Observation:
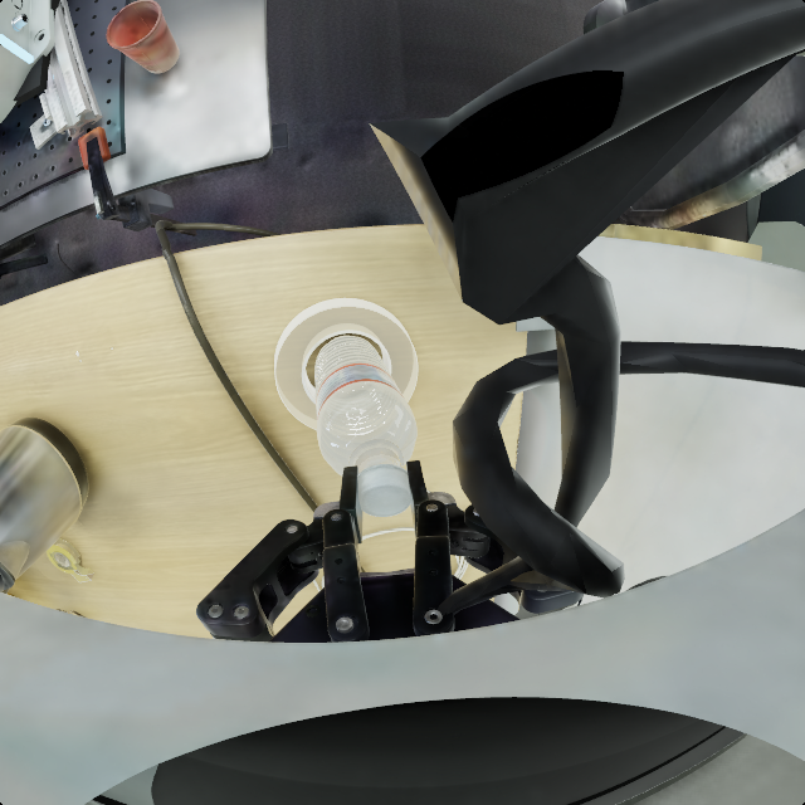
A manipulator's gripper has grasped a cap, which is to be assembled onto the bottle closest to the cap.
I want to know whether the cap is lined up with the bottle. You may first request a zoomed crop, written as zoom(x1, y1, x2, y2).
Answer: zoom(300, 400, 430, 530)
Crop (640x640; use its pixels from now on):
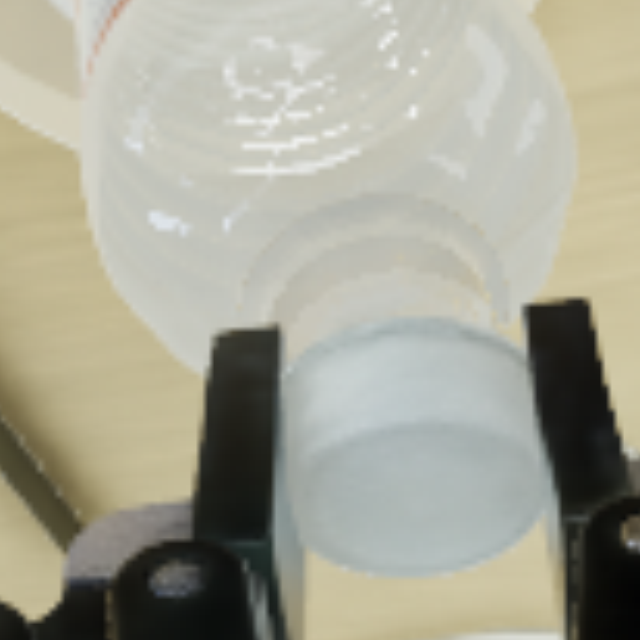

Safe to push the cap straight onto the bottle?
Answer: Not yet. Swing the cap's tail end 9° to the right and 13° toward the viewer, pivoting on its leading end. Shift the cap 0.2 cm away from the viewer. Then slide it straight on.
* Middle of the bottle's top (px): [391, 372]
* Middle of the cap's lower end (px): [408, 411]
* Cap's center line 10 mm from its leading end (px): [415, 488]
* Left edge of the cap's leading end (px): [270, 434]
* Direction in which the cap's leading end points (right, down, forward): [-0.10, -0.62, 0.78]
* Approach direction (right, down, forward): [-0.22, -0.39, 0.89]
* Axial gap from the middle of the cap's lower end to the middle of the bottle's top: 1.1 cm
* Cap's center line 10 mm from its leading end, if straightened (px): [426, 469]
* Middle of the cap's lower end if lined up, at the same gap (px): [409, 429]
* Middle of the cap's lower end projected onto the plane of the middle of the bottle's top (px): [391, 355]
